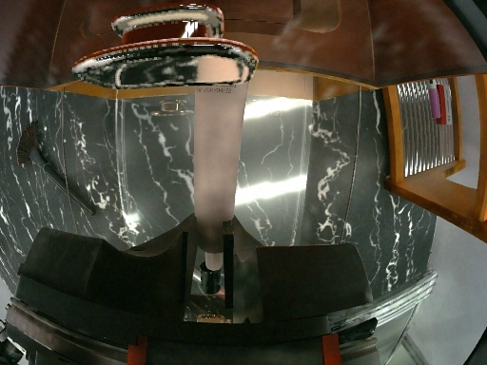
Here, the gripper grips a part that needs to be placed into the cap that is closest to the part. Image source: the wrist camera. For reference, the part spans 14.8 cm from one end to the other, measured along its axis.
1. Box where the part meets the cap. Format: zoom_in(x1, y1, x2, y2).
zoom_in(170, 220, 270, 320)
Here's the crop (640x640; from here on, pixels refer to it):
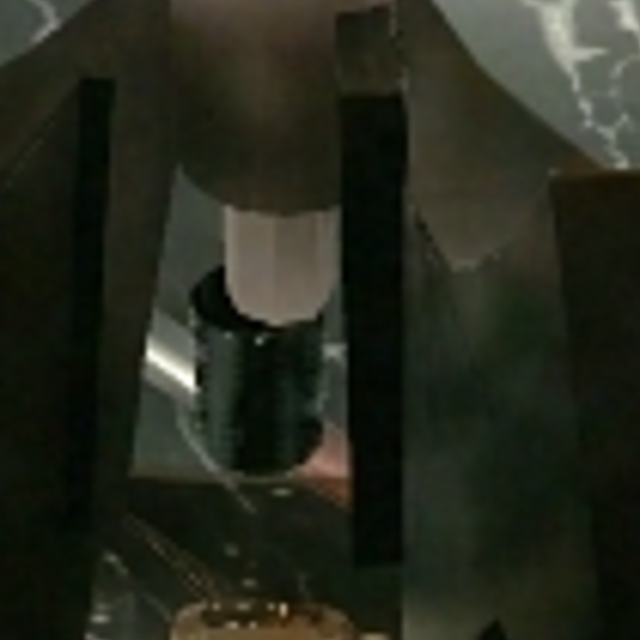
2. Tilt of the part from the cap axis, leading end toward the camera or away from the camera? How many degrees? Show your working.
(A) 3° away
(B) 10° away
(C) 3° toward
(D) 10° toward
Leading end at (279, 287)
30 mm back along its center line: (279, 102)
If it were straight, that would be at (280, 76)
The difference has a component of 21.9 px toward the camera
At about 4.03 px/mm, that's 21.9 / 4.03 = 5.4 mm
Its rear end leans asin(5.4 / 30) = 10° that way, so its leading end points away from the camera
=> B
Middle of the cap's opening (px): (258, 296)
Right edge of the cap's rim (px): (316, 296)
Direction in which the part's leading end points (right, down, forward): [-0.08, 0.91, 0.40]
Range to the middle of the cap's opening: 17.6 cm
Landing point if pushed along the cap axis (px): (279, 311)
